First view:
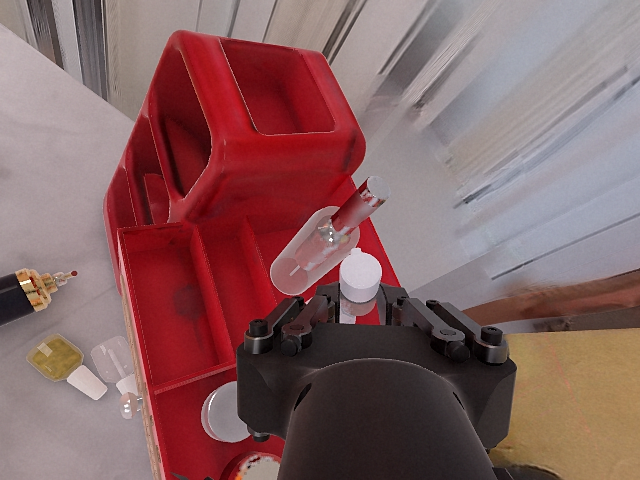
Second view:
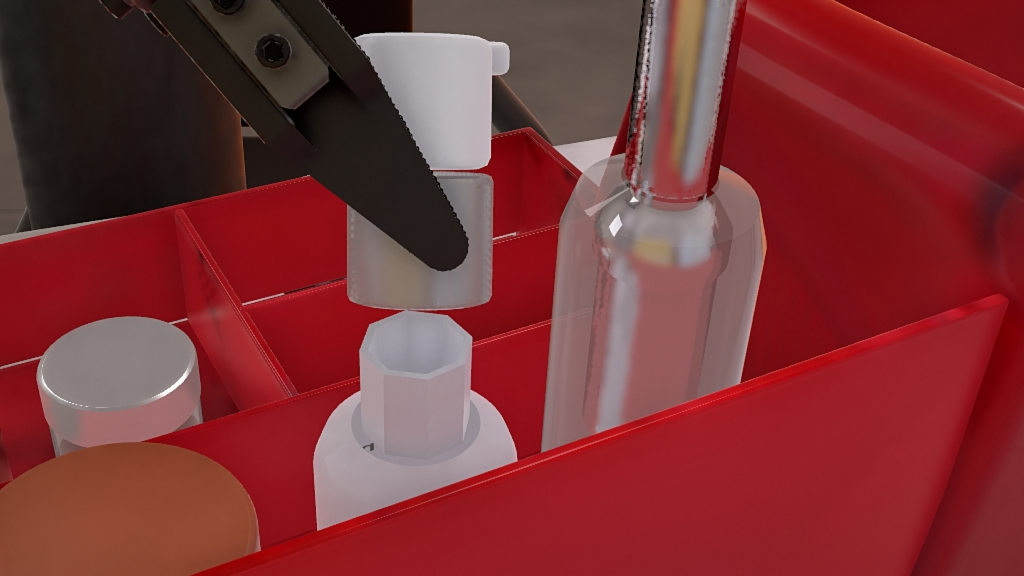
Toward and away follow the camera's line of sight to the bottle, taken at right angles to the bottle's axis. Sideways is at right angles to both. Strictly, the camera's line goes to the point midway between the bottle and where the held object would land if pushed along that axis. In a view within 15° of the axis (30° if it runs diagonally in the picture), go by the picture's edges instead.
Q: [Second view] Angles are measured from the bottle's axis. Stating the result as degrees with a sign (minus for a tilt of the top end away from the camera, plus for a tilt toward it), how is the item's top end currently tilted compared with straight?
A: -28.0°
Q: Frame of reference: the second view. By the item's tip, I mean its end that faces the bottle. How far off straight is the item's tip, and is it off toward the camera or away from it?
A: 28.0°, toward the camera
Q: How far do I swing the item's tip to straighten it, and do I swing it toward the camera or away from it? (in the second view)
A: 28.0°, away from the camera
